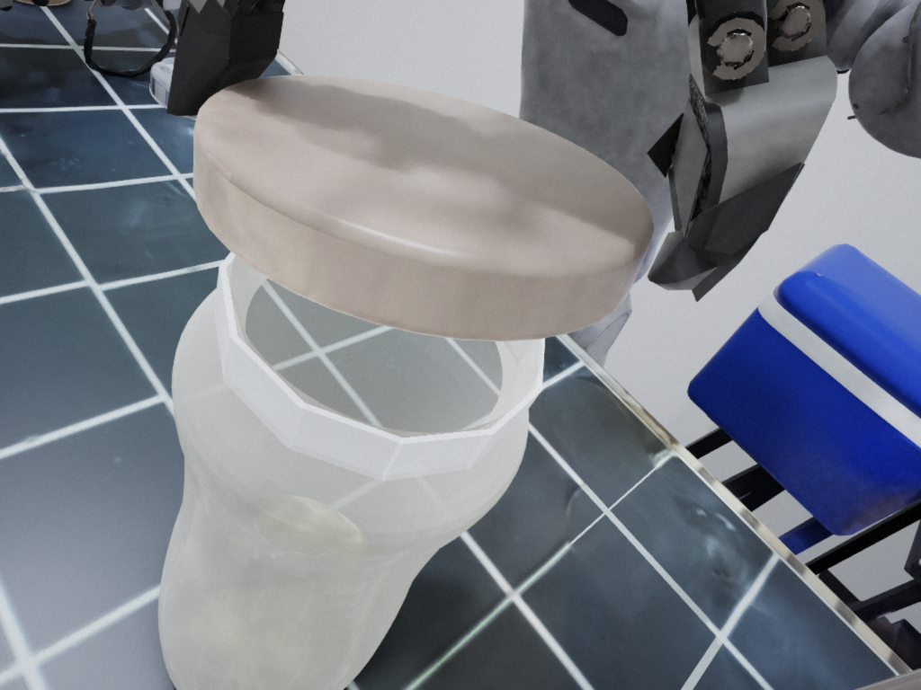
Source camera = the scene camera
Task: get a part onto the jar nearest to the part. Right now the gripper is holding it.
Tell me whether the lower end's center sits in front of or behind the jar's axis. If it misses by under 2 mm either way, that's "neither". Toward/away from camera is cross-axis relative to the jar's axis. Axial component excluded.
Behind
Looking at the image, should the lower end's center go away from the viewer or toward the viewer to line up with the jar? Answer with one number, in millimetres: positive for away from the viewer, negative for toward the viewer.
-23.1
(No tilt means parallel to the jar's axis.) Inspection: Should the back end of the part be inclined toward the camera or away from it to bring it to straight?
The back end should be inclined 8° toward the camera.
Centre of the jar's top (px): (397, 302)
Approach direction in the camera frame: [-0.35, 0.66, 0.66]
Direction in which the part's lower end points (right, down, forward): [-0.24, 0.79, 0.57]
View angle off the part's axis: 66°
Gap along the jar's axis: 10.2 mm
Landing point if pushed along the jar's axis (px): (413, 247)
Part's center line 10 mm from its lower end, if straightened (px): (438, 183)
